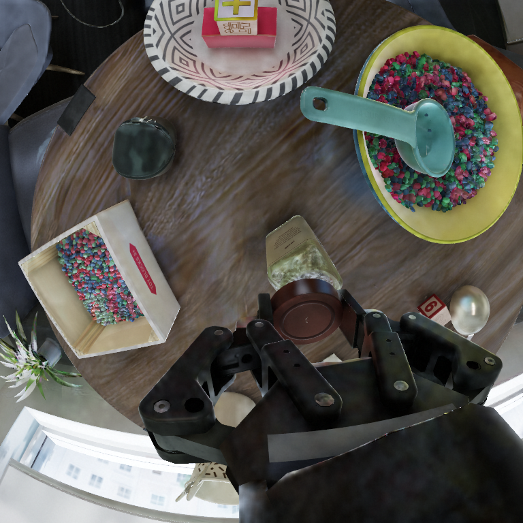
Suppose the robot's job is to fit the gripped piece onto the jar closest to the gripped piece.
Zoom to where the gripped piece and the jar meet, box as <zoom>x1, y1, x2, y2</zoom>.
<zoom>250, 220, 380, 350</zoom>
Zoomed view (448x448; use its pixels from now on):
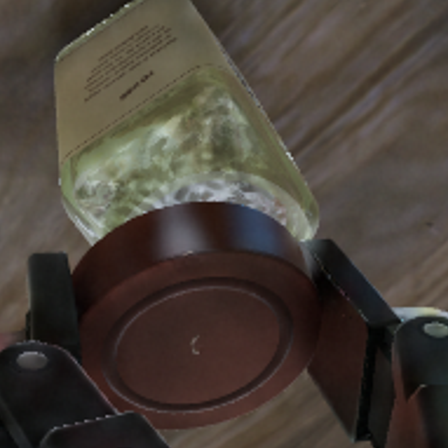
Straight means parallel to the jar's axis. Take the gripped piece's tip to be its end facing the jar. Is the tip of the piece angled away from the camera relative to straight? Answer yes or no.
no
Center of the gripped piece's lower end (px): [186, 299]
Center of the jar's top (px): [212, 264]
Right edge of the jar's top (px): [312, 234]
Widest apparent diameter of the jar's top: 207 px
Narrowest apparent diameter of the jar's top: 172 px
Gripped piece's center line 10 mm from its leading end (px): [196, 340]
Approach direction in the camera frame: [0.00, -0.40, 0.91]
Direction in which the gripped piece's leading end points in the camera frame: [-0.05, -0.57, 0.82]
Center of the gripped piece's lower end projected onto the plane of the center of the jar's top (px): [181, 280]
